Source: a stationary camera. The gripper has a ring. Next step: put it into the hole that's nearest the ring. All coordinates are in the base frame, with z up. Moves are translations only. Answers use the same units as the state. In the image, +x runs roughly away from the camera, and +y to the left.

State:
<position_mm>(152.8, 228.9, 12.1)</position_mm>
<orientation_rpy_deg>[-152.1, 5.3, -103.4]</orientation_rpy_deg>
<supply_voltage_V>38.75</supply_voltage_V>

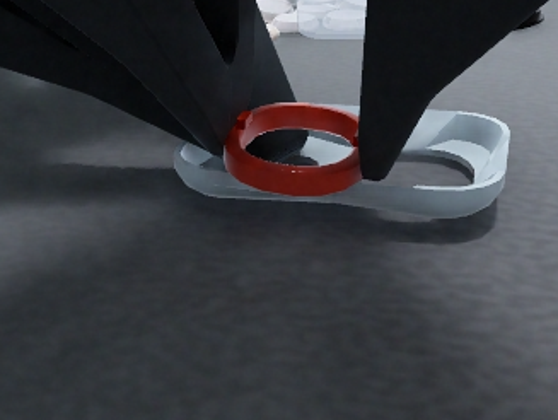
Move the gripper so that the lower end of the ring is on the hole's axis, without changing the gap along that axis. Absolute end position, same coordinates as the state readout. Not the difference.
(166.2, 221.3, 12.1)
